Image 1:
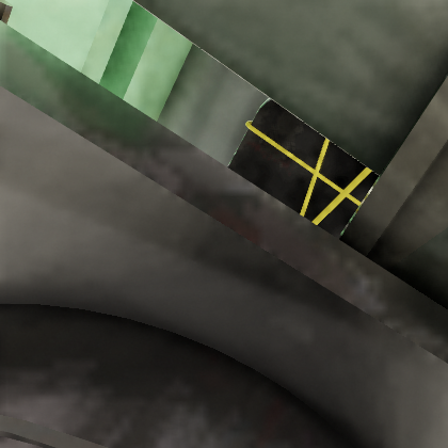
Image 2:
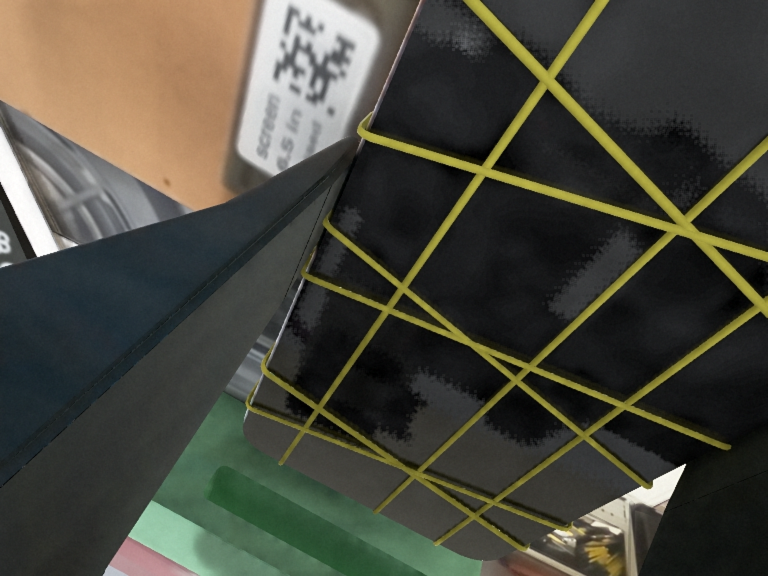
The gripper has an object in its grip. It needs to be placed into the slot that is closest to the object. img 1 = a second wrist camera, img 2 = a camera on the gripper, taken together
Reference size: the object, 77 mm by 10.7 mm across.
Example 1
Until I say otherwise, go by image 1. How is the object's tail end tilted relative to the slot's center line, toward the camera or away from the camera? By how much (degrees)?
1° away

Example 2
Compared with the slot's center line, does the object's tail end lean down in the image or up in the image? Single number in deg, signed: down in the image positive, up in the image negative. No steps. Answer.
1

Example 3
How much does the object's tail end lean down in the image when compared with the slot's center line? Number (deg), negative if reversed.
1

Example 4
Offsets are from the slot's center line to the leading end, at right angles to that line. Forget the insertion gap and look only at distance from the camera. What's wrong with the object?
Too far from the camera.

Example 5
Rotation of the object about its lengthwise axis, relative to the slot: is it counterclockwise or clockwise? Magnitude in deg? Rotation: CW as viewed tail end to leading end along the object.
2° counterclockwise

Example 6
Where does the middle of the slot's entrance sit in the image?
(98, 124)

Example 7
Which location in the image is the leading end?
(211, 192)

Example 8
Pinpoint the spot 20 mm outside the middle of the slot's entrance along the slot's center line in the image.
(167, 165)

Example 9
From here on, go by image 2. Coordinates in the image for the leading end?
(364, 492)

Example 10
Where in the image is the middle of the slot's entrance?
(320, 538)

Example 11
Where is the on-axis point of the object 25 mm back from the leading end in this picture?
(403, 452)

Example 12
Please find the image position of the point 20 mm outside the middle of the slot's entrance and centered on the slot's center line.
(340, 517)

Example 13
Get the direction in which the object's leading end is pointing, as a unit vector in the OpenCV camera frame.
[-0.39, 0.65, 0.65]

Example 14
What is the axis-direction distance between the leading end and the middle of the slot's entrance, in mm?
32.2

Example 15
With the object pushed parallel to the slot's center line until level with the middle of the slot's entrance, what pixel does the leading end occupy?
(329, 529)

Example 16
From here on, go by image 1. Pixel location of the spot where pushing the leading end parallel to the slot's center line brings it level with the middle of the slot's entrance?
(105, 128)
